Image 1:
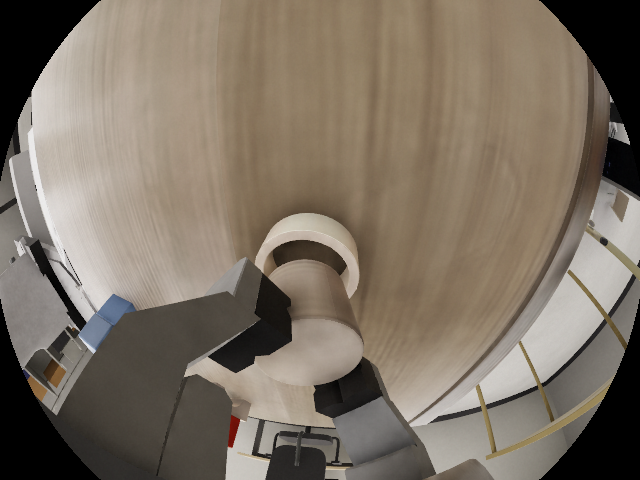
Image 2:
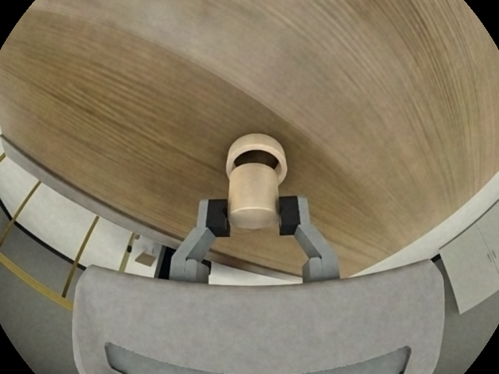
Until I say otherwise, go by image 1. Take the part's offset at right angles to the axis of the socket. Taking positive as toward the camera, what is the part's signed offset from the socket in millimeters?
-1.9 mm

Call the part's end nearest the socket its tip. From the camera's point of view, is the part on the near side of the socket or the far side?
The far side.

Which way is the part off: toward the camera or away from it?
Away from the camera, 1.9 mm.

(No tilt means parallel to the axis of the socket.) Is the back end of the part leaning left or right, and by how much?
Right, 8.6°

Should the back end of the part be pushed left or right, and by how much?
Left, 8.6°

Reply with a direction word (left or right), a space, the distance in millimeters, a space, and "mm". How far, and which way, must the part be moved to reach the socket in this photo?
left 0.8 mm

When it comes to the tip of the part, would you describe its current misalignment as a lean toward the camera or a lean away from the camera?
Away

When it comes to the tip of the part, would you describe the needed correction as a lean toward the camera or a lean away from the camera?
Toward
